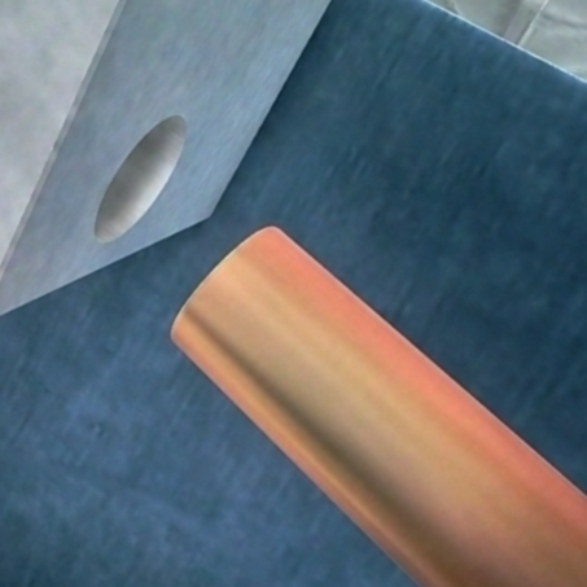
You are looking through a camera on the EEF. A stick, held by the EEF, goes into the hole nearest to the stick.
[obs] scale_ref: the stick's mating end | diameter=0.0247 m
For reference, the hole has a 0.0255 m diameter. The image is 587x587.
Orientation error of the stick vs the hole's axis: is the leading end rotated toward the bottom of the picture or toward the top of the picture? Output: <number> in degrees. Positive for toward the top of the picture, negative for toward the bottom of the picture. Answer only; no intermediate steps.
+8

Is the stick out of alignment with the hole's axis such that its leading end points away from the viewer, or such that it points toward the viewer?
away

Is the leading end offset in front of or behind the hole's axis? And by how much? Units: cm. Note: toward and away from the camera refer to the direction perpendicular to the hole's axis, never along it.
0.5 cm in front

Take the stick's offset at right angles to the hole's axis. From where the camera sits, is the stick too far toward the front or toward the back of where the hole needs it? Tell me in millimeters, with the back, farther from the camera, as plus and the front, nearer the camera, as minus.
-5 mm
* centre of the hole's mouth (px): (142, 180)
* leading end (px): (222, 282)
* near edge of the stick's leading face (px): (207, 273)
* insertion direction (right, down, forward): [-0.80, -0.55, 0.24]
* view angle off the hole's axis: 72°
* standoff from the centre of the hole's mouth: 2.2 cm
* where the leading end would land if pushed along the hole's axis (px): (113, 206)
